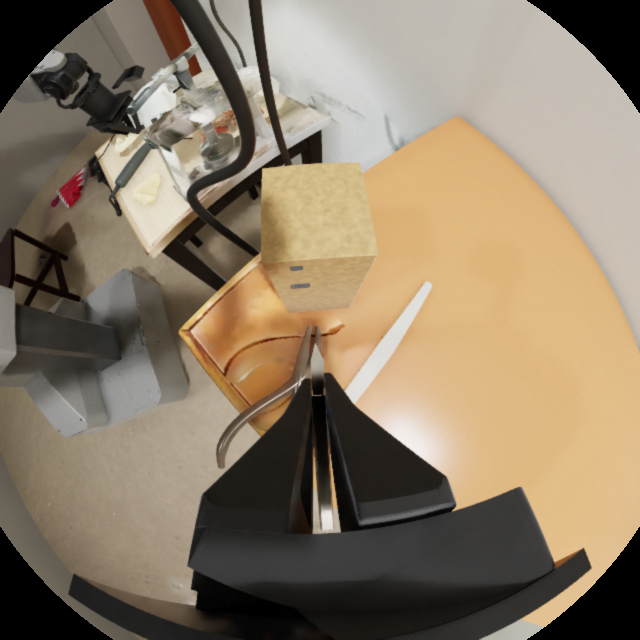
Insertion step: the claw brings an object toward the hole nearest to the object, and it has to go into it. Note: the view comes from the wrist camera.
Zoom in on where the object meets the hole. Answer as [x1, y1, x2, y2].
[200, 270, 390, 460]
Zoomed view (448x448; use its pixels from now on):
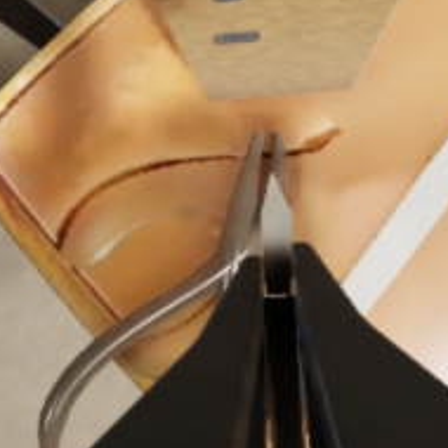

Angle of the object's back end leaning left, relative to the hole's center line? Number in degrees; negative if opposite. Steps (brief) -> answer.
Leading end at (271, 171)
50 mm back along its center line: (286, 419)
If it were straight, that would be at (293, 421)
The difference has a component of 6.2 px left
At about 5.06 px/mm, that's 6.2 / 5.06 = 1.2 mm
Its back end leans asin(1.2 / 50) = 1° that way, so its leading end points right
Answer: +1
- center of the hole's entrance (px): (236, 38)
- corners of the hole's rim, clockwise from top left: (215, 35), (256, 31), (257, 40), (218, 44)
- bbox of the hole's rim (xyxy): [215, 31, 257, 44]
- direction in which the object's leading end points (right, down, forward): [-0.06, -0.99, 0.14]
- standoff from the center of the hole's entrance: 27.4 mm
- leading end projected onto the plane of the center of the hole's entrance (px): (260, 36)
